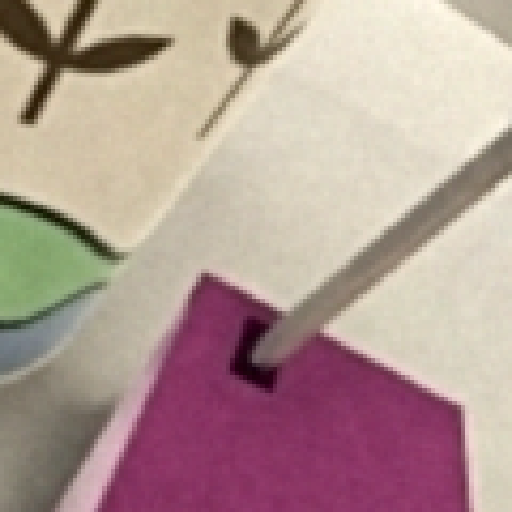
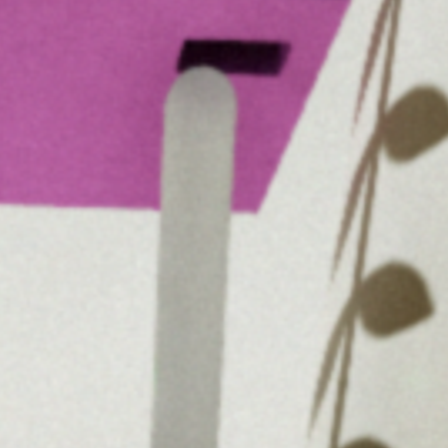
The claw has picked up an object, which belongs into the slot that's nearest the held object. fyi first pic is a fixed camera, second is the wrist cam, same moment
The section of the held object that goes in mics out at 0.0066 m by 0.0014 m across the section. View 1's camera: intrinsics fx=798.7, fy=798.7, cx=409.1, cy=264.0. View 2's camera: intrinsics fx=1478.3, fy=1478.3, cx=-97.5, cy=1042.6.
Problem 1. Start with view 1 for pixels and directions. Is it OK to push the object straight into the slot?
No. Swing the object's back end 13 degrees to the left and 4 degrees nearer to the camera, pivoting on its leading end. Move the object 3.0 mm further from the camera. Then slide it straight in.
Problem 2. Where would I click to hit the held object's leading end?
(257, 359)
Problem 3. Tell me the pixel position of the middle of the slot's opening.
(259, 352)
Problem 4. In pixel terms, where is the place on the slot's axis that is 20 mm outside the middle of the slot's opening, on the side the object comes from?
(363, 203)
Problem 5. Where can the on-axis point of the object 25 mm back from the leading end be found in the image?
(450, 199)
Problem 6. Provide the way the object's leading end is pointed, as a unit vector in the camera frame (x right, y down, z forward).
[-0.74, 0.60, 0.32]
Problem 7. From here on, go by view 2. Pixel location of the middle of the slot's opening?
(233, 57)
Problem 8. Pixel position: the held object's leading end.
(202, 68)
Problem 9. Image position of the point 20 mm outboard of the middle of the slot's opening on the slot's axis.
(226, 271)
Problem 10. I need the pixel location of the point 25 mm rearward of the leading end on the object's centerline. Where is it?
(188, 357)
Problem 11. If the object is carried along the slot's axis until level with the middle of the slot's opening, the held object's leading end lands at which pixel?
(202, 54)
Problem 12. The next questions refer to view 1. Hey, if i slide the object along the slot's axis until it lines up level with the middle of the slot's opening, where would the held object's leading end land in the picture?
(250, 368)
